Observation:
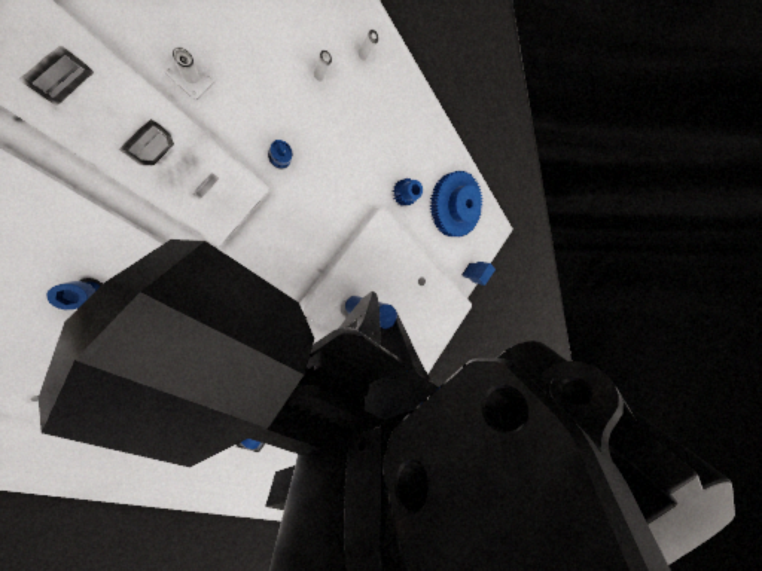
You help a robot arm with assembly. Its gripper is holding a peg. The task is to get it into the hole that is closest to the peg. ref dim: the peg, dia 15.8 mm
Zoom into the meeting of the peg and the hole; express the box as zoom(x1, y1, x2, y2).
zoom(290, 250, 440, 400)
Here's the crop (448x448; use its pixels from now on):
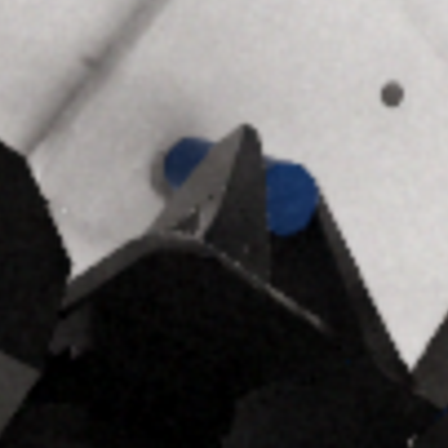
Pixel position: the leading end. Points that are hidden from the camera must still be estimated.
(190, 165)
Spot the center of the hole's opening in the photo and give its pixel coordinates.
(179, 173)
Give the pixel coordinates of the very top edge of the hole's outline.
(178, 143)
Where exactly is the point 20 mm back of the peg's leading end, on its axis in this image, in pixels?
(224, 177)
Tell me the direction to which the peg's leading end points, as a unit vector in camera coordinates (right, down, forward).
[-0.51, -0.07, 0.86]
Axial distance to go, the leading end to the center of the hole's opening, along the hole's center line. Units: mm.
Unclear at this size: about 0 to 7 mm. A closer look would help.
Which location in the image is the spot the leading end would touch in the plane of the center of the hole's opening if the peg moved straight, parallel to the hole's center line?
(185, 162)
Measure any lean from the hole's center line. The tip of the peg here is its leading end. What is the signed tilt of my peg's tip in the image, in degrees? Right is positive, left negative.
-3°
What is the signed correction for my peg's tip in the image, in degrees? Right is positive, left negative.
3°
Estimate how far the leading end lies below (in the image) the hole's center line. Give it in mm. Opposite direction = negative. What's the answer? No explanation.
-3.0
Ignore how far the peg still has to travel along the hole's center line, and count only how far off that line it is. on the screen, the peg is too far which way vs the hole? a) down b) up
b
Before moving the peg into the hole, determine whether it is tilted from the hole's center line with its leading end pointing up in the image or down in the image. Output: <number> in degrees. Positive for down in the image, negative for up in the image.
6
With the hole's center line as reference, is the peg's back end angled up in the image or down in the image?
up
